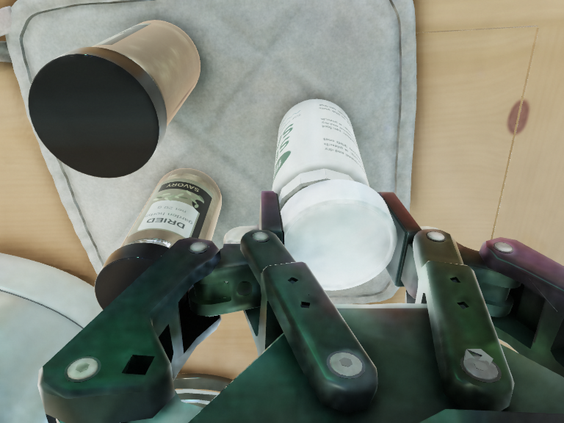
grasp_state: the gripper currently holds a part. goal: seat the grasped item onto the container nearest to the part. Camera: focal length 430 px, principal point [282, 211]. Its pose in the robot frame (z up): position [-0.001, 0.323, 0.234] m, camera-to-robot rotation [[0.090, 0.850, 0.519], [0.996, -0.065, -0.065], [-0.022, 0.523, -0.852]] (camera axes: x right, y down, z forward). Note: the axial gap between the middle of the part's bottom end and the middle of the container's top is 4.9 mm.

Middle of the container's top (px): [322, 221]
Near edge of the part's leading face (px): [327, 179]
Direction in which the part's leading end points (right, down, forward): [-0.05, -0.58, 0.81]
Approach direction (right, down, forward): [0.02, -0.52, 0.85]
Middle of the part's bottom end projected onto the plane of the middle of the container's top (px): [331, 220]
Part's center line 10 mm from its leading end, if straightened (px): [335, 243]
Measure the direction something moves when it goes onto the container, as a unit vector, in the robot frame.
[0.00, 0.00, -1.00]
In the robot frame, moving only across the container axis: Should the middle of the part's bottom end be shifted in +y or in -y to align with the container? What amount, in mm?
3.6 mm -y
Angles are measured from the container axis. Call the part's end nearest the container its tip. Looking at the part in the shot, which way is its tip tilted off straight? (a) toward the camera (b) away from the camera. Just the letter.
a
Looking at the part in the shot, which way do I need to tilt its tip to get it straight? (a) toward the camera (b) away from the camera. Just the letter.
b
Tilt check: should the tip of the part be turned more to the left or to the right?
right
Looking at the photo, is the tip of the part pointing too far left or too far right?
It's pointing too far left.
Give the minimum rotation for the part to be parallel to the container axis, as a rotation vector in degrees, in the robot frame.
[3, -5, 0]
